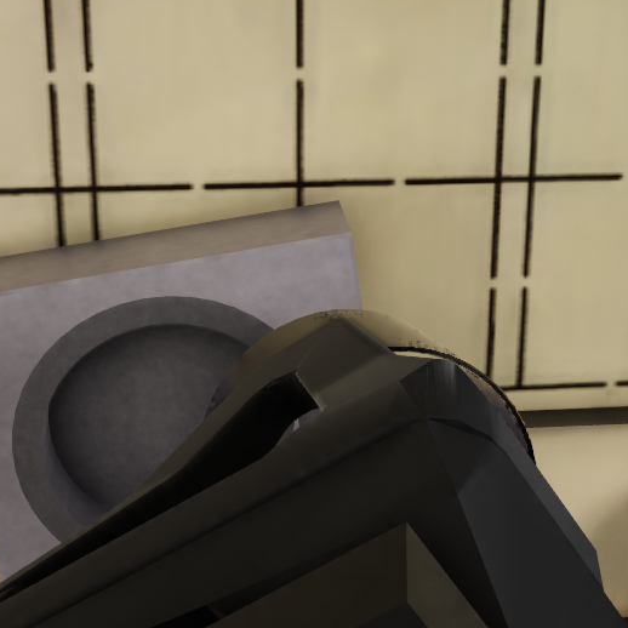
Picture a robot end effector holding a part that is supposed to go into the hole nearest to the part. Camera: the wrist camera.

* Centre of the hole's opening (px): [172, 442]
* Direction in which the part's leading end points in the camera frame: [-0.29, -0.13, 0.95]

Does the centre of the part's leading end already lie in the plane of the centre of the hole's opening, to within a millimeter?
No
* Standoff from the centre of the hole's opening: 38 mm
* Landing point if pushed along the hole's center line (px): [316, 350]

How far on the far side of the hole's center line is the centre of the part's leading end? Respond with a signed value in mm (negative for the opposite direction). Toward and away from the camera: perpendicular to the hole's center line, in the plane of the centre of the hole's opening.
-15

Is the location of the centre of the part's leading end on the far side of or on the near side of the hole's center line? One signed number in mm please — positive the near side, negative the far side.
15

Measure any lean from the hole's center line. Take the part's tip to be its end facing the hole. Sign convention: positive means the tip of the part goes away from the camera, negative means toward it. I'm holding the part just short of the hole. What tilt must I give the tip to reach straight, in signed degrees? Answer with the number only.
-8

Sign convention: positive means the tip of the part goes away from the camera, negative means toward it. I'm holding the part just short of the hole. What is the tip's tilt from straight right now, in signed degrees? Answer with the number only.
8

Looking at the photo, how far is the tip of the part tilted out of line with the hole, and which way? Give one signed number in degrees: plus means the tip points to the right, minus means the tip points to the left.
-11°

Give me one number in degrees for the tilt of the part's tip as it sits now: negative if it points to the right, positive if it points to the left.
+11°
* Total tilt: 13°
